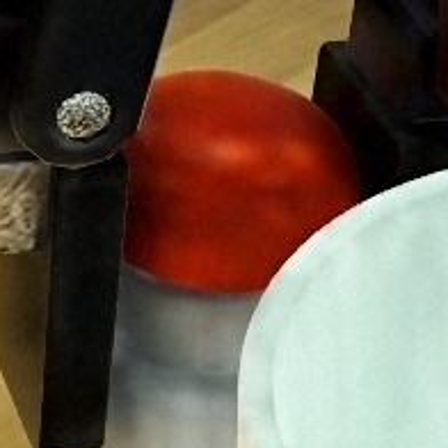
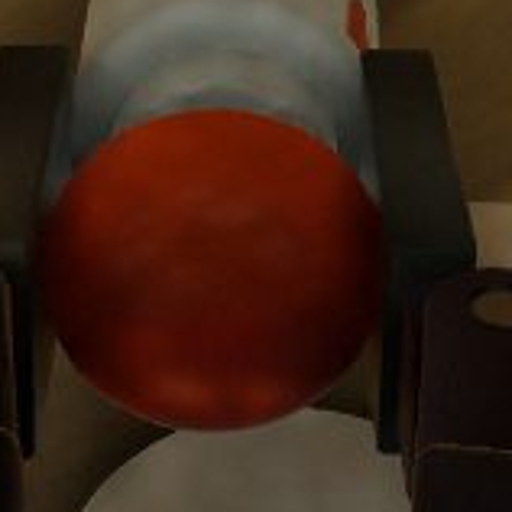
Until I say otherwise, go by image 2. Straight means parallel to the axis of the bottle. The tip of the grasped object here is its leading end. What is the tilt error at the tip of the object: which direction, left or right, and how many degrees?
Left, 2°
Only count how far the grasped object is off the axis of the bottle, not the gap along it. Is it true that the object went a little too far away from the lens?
Yes
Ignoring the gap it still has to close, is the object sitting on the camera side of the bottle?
No
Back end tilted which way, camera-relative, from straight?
Away from the camera.
